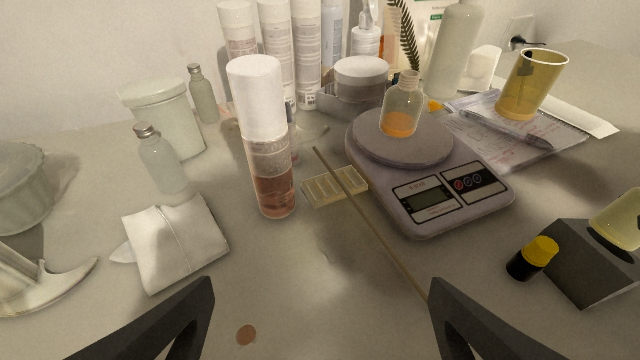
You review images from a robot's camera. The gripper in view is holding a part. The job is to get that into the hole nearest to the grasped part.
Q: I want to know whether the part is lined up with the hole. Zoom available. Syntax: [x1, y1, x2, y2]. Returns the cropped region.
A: [540, 200, 640, 300]
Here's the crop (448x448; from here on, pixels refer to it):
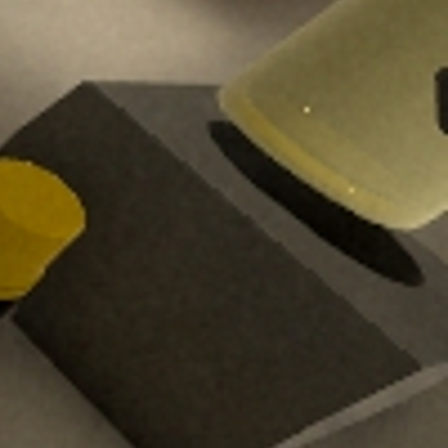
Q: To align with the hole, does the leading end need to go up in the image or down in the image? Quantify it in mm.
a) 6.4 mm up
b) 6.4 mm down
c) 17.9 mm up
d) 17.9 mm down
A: b
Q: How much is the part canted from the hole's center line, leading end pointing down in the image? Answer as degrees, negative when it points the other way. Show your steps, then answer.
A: Leading end at [306, 159]
20 mm back along its center line: [395, 100]
If it were straight, that would be at [398, 101]
The difference has a component of 2.9 px up in the image
At about 6.31 px/mm, that's 2.9 / 6.31 = 0.5 mm
Its back end leans asin(0.5 / 20) = 1° that way, so its leading end points down in the image
Answer: +1
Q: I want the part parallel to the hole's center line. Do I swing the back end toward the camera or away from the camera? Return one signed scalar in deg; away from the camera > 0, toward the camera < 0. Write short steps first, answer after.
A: If it were straight, the part would be seen about 77° from end-on
It's seen about 78° from end-on
Its back end leans 78 - 77 = 1° away from the camera, so its leading end points toward the camera
Answer: -1
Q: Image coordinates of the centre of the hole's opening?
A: [312, 198]
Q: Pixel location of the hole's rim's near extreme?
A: [288, 214]
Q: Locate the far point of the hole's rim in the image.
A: [333, 184]
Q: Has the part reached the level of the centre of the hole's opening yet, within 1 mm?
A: no
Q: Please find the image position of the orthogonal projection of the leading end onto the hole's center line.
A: [335, 184]
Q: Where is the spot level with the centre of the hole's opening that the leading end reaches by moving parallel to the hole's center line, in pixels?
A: [284, 173]
